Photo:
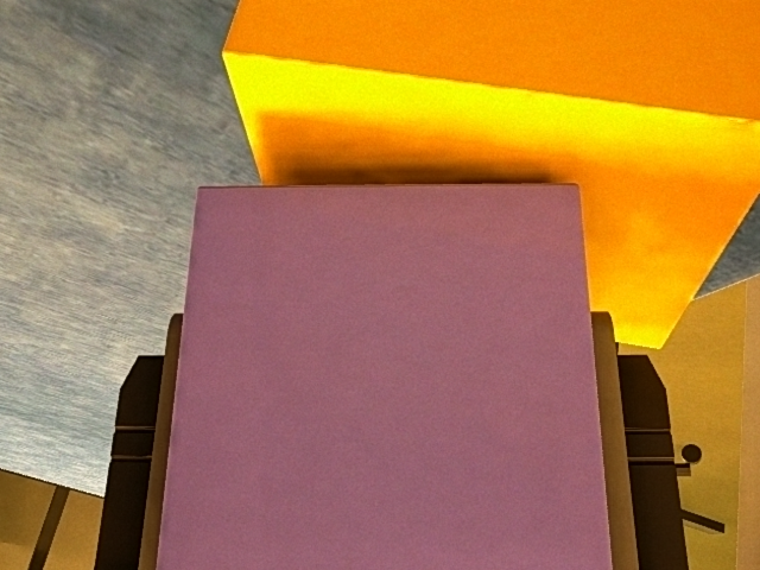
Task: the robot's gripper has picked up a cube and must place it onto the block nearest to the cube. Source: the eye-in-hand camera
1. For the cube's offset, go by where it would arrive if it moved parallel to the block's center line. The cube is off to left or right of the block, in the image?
Left
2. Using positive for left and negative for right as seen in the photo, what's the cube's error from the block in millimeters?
+12.8 mm
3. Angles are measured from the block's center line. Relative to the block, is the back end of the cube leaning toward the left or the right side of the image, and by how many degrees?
Toward the right side, 11 degrees
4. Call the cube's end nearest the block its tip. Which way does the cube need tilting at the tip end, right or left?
Right
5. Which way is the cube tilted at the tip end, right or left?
Left
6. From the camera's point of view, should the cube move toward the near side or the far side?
Toward the near side.
